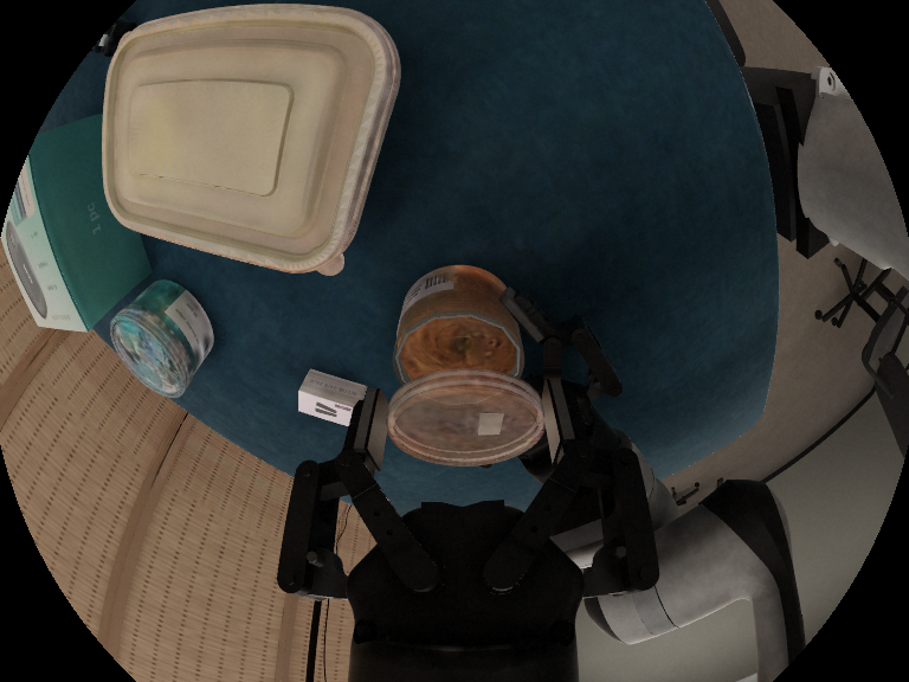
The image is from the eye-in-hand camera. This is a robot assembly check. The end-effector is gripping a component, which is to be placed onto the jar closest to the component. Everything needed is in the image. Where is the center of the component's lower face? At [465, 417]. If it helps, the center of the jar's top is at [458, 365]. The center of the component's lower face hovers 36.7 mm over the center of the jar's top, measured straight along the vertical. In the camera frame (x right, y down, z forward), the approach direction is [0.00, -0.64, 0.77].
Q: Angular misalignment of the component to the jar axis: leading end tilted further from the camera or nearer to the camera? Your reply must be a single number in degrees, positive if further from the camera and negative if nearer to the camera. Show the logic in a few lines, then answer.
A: If it were straight, the component would be seen about 54° from end-on
It's seen about 58° from end-on
Its back end leans 58 - 54 = 4° further from the camera, so its leading end points nearer to the camera
=> -4
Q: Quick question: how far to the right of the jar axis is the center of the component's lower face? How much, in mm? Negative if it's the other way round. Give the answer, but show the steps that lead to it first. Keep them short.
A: Leading end at [465, 417], jar at [458, 365]
Gap along the axis ≈ 36.7 mm
Pushed straight on, it lands at [464, 371]
Its miss has a component of 6.1 px to the right
Scale that way ≈ 1.58 px/mm
Offset = 6.1 / 1.58 = 3.9 mm
=> 3.9
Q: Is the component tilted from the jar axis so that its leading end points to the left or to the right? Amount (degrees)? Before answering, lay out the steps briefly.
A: Leading end at [465, 417]
10 mm back along its center line: [466, 433]
If it were straight, that would be at [466, 432]
The difference has a component of 0.1 px to the left
At about 1.85 px/mm, that's 0.1 / 1.85 = 0.1 mm
Its back end leans asin(0.1 / 10) = 1° that way, so its leading end points to the right
=> 1° right
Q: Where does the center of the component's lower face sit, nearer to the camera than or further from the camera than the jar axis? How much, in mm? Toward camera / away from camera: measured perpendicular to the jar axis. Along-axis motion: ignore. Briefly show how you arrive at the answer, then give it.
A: Leading end at [465, 417], jar at [458, 365]
Gap along the axis ≈ 36.7 mm
Pushed straight on, it lands at [464, 371]
Its miss has a component of 5.6 px further from the camera
Scale that way ≈ 1.12 px/mm
Offset = 5.6 / 1.12 = 5.0 mm
=> 5.0 mm further
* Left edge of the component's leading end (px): [389, 417]
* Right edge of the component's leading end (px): [541, 415]
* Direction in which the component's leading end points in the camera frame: [0.01, -0.70, 0.71]
